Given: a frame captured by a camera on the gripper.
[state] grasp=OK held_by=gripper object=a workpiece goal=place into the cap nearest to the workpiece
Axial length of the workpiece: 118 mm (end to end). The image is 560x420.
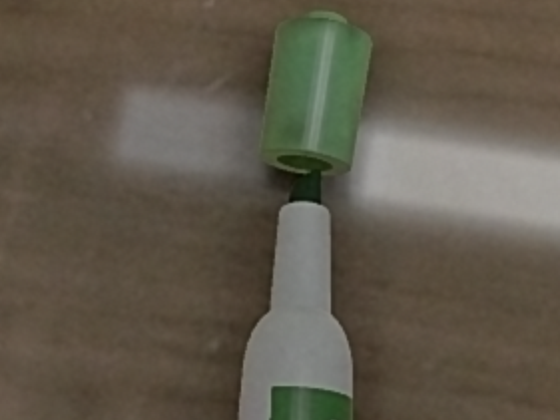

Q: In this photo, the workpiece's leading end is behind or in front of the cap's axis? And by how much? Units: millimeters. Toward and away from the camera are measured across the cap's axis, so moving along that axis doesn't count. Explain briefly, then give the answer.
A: Leading end at (311, 170), cap at (304, 163)
Gap along the axis ≈ 2.3 mm
Pushed straight in, it lands at (313, 156)
Its miss has a component of 7.9 px toward the viewer
Scale that way ≈ 1.49 px/mm
Offset = 7.9 / 1.49 = 5.3 mm
So: 5.3 mm in front
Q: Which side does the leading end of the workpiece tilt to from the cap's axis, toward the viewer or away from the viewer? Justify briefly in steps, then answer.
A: If it were straight, the workpiece would be seen about 77° from end-on
It's seen about 68° from end-on
Its back end leans 77 - 68 = 9° toward the viewer, so its leading end points away from the viewer
So: Away
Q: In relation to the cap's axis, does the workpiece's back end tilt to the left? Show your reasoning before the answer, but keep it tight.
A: Leading end at (311, 170)
30 mm back along its center line: (303, 361)
If it were straight, that would be at (282, 364)
The difference has a component of 19.9 px to the right
At about 6.74 px/mm, that's 19.9 / 6.74 = 3.0 mm
Its back end leans asin(3.0 / 30) = 6° that way, so its leading end points to the left
So: No
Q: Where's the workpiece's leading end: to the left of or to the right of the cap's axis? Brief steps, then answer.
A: Leading end at (311, 170), cap at (304, 163)
Gap along the axis ≈ 2.3 mm
Pushed straight in, it lands at (313, 156)
Its miss has a component of 7.7 px to the right
Scale that way ≈ 6.07 px/mm
Offset = 7.7 / 6.07 = 1.3 mm
So: Right
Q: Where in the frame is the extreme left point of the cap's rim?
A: (276, 158)
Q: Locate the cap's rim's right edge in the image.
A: (333, 167)
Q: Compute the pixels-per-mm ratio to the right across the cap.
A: 6.0
